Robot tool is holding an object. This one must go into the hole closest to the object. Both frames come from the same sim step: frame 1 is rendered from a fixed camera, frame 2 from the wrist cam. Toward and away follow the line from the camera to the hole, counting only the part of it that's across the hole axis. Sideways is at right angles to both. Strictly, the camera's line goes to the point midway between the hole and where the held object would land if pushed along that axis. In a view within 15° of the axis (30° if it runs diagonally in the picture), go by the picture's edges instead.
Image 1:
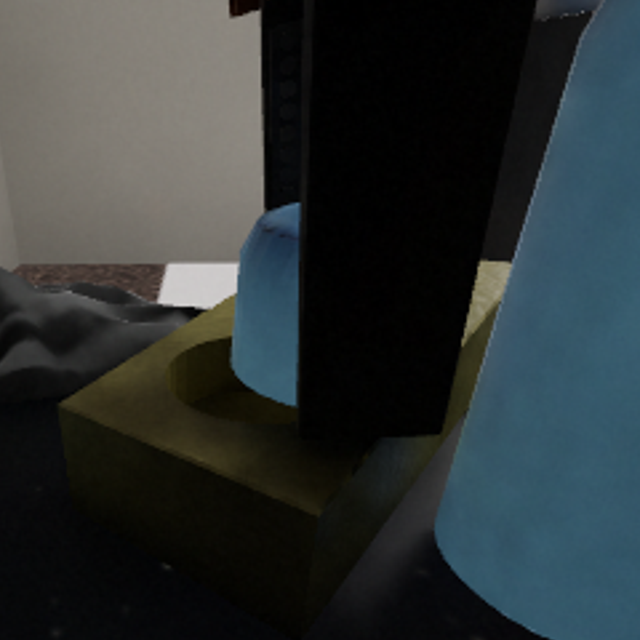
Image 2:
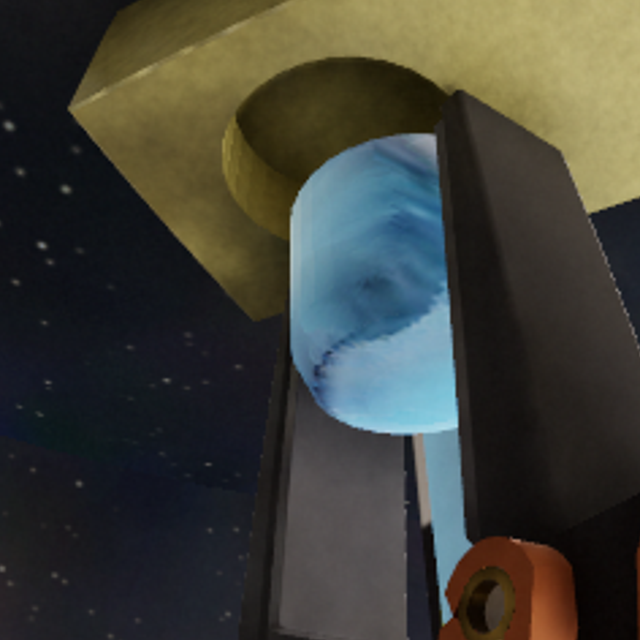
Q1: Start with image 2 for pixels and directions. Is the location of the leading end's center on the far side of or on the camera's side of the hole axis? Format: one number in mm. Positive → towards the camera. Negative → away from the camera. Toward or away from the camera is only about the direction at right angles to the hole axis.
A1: -11
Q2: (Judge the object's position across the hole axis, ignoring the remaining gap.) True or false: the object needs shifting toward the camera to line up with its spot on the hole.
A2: True
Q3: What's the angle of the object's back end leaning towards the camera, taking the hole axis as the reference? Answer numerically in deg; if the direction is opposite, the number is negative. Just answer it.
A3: -1
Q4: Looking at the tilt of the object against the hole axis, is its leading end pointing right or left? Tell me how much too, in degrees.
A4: left, 1 degree
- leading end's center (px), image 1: [327, 363]
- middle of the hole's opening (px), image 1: [257, 373]
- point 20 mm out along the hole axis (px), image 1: [262, 290]
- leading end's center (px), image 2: [406, 224]
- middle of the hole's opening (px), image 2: [347, 165]
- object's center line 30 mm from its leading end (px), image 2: [428, 378]
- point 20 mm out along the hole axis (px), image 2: [350, 257]
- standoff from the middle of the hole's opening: 4 mm
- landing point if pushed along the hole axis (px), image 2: [404, 208]
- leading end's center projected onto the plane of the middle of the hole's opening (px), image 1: [325, 380]
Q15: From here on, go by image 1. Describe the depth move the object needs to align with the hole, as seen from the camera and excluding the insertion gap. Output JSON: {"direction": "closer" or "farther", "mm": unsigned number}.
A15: {"direction": "farther", "mm": 1}
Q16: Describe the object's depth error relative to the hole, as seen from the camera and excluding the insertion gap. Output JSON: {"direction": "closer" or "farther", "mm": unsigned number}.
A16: {"direction": "closer", "mm": 1}
